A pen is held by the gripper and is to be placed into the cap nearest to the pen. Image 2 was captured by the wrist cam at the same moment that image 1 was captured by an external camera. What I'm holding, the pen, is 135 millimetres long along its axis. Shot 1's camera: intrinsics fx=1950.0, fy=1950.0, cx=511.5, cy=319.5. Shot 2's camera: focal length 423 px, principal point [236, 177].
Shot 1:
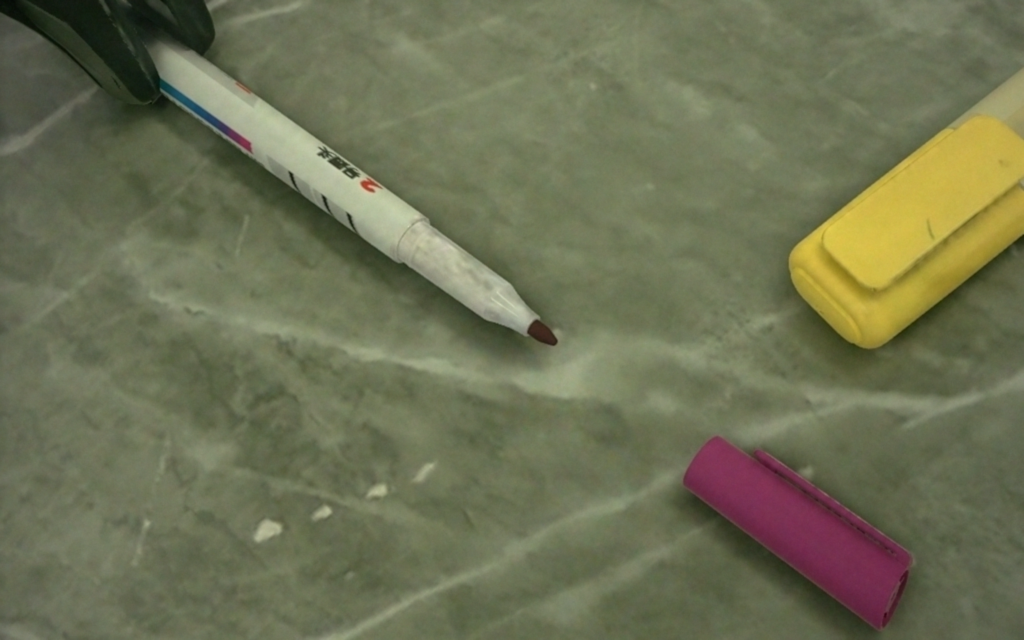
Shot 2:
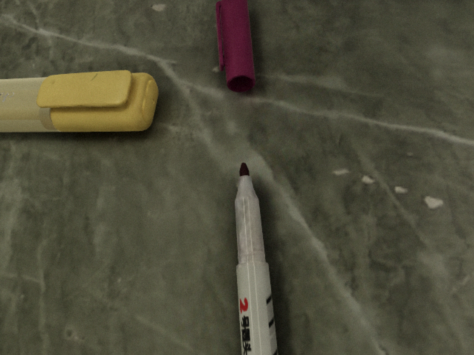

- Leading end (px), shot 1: [556, 343]
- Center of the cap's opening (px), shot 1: [701, 460]
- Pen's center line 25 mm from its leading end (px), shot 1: [452, 269]
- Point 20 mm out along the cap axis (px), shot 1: [611, 396]
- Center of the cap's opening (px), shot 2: [241, 84]
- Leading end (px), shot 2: [243, 162]
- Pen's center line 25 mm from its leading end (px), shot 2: [249, 233]
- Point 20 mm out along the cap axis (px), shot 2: [245, 130]
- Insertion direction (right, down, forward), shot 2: [-0.07, -0.91, 0.40]
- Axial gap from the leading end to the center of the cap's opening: 33.7 mm
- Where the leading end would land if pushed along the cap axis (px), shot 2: [236, 81]
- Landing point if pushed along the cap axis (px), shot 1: [706, 450]
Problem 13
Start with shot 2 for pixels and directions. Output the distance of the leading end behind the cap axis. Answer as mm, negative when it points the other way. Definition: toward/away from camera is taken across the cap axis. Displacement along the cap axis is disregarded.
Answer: -1.7
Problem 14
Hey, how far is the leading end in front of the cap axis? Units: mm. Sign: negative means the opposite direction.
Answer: 1.7
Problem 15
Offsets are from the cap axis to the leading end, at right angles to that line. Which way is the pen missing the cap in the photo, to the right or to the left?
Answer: It's missing it to the left.
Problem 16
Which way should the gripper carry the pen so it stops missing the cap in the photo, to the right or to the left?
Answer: It should carry it to the right.
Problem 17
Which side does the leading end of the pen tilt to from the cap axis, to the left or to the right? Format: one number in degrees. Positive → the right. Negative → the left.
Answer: 0.2
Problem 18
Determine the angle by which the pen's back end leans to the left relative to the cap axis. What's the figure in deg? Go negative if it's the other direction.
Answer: 0.2
